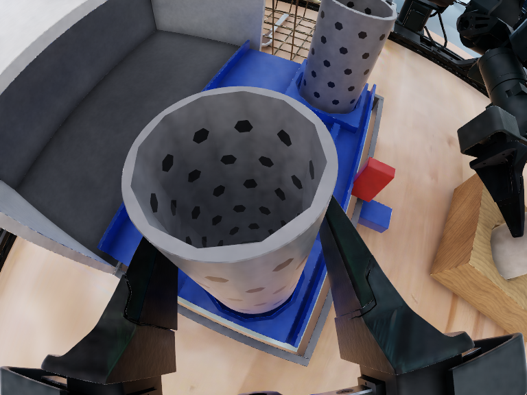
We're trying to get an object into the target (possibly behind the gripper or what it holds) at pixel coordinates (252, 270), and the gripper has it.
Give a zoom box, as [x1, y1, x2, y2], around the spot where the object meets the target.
[100, 120, 360, 380]
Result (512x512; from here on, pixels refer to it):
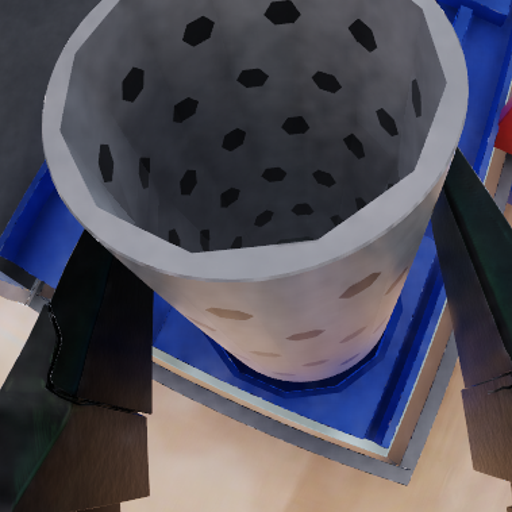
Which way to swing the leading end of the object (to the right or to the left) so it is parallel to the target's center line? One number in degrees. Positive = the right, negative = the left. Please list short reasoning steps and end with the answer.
Leading end at [300, 290]
50 mm back along its center line: [285, 231]
If it were straight, that would be at [309, 255]
The difference has a component of 24.1 px to the left
At about 4.47 px/mm, that's 24.1 / 4.47 = 5.4 mm
Its back end leans asin(5.4 / 50) = 6° that way, so its leading end points to the right
Answer: -6
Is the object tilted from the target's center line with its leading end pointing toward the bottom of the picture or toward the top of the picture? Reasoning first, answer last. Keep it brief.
Leading end at [300, 290]
50 mm back along its center line: [285, 231]
If it were straight, that would be at [309, 255]
The difference has a component of 24.2 px toward the top of the picture
At about 4.32 px/mm, that's 24.2 / 4.32 = 5.6 mm
Its back end leans asin(5.6 / 50) = 6° that way, so its leading end points toward the bottom of the picture
Answer: Down
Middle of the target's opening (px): [300, 296]
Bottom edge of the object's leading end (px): [298, 381]
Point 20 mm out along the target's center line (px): [303, 286]
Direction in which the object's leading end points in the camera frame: [0.03, 0.51, 0.86]
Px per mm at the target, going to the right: 3.1
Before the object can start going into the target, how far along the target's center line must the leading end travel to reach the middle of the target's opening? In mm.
Can't tell exactly when looking along the axis: about 4 to 22 mm. A look from the side would help.
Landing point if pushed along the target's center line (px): [299, 293]
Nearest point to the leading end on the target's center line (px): [301, 292]
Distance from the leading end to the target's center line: 0.9 mm
